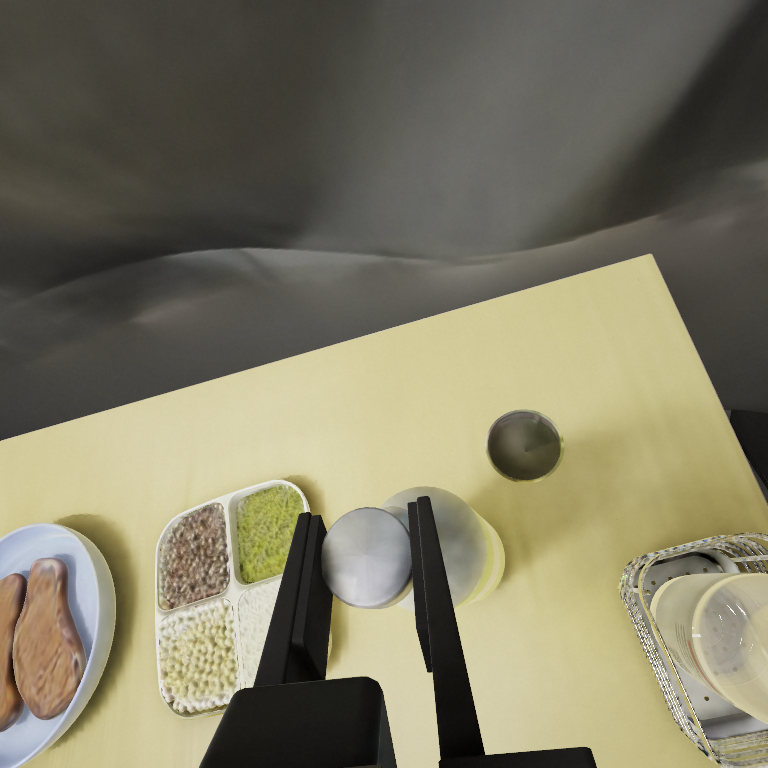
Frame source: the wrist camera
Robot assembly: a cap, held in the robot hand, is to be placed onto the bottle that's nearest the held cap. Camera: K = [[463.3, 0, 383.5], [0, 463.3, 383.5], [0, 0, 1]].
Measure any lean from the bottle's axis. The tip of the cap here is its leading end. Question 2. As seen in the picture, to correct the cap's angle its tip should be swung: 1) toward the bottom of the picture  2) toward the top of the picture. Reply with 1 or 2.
2
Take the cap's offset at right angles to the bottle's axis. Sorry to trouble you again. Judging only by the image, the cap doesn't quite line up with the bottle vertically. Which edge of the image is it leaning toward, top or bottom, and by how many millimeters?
Bottom, 9.1 mm
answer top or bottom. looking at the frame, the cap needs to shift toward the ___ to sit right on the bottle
top
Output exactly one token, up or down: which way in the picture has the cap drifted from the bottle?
down
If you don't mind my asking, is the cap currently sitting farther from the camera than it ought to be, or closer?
closer
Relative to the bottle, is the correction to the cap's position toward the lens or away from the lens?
Away from the lens
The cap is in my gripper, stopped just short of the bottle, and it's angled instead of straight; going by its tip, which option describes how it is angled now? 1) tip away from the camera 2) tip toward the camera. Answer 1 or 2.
1
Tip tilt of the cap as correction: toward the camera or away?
As correction, the tip should be tilted 9.0° toward the camera.
